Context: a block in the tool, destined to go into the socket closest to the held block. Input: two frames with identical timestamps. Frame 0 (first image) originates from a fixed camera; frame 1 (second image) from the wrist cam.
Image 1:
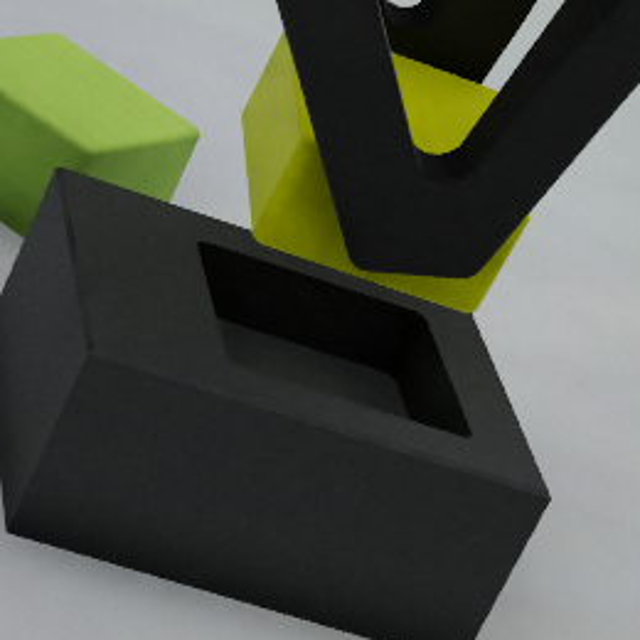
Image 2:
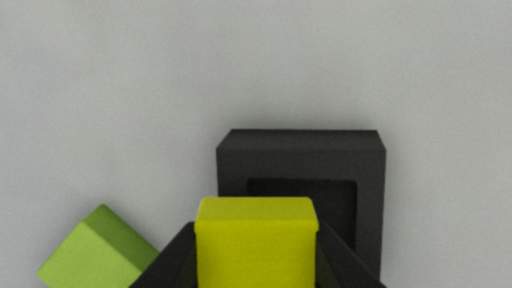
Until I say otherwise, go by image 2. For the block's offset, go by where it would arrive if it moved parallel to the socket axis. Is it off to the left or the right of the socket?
left
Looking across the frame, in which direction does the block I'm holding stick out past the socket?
To the left.
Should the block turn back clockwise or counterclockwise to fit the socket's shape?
counterclockwise
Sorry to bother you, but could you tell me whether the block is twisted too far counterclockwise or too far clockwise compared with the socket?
Clockwise
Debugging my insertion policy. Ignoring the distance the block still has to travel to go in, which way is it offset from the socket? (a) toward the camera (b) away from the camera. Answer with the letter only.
b
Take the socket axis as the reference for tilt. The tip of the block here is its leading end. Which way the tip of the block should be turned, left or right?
It should be turned to the right.
